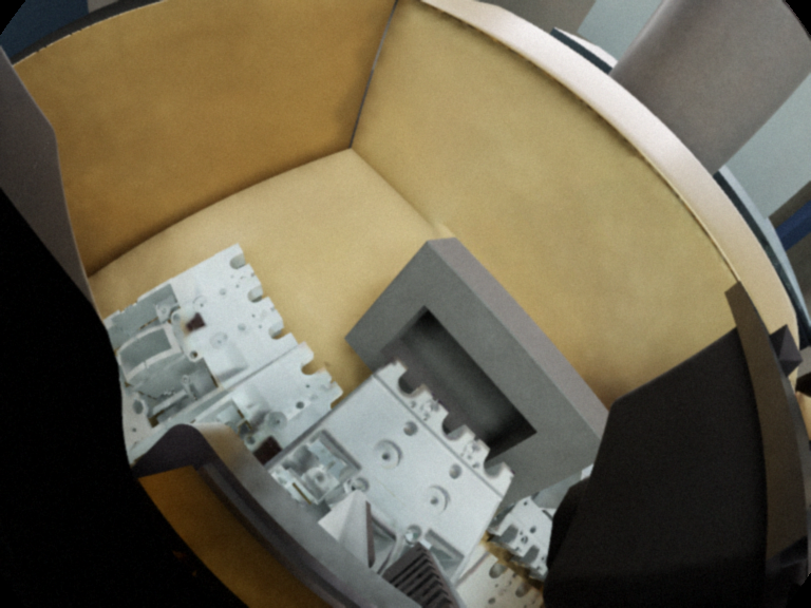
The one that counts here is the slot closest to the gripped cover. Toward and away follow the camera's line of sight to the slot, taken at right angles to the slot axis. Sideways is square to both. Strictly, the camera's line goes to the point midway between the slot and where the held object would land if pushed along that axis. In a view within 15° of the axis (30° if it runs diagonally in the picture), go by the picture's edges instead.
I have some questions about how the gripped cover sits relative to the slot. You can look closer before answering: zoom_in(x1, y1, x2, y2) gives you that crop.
zoom_in(330, 238, 700, 608)
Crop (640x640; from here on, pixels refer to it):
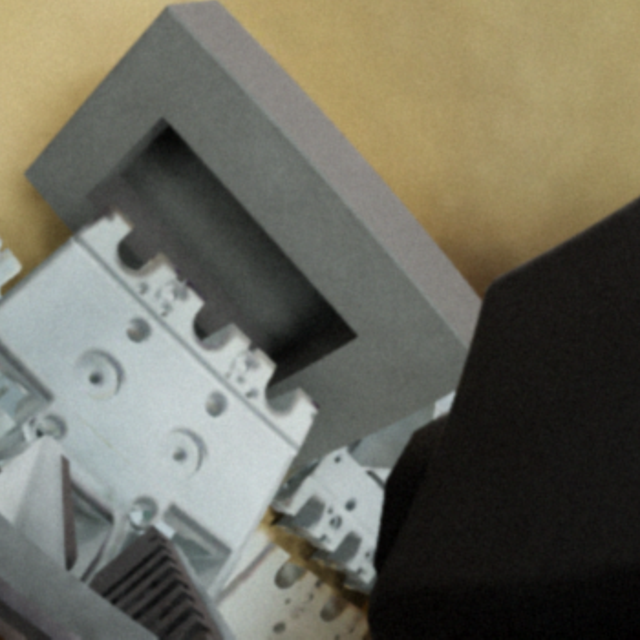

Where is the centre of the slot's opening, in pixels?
[216, 266]

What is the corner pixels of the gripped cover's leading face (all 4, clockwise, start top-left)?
[112, 201], [319, 406], [240, 434], [59, 257]

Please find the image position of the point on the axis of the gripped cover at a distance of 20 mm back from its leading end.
[143, 384]

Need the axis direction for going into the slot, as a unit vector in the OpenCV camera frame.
[0.47, -0.22, 0.86]

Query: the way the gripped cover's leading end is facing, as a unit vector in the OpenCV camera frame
[0.54, -0.38, 0.75]

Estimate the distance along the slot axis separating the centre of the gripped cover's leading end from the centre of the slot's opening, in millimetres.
14.4 mm

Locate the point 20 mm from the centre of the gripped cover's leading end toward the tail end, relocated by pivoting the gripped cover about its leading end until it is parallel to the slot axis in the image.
[149, 375]

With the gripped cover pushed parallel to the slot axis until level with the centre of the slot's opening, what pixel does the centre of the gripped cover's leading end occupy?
[203, 306]

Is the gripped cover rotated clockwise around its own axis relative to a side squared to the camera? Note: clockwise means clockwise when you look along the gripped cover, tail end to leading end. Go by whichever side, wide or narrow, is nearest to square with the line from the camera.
Yes

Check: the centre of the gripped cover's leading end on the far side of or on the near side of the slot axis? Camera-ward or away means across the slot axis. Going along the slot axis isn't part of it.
Far side

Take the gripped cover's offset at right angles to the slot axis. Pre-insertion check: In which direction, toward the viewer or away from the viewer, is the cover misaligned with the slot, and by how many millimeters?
Away from the viewer, 13.6 mm

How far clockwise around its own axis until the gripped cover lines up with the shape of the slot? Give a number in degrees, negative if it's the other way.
1

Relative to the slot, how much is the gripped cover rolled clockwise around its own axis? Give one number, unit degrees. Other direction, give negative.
-1

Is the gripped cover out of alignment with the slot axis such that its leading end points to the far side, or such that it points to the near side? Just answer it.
Near side

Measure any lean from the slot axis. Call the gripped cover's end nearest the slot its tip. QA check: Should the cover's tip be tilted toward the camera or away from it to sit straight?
The tip should be tilted 12° away from the camera.
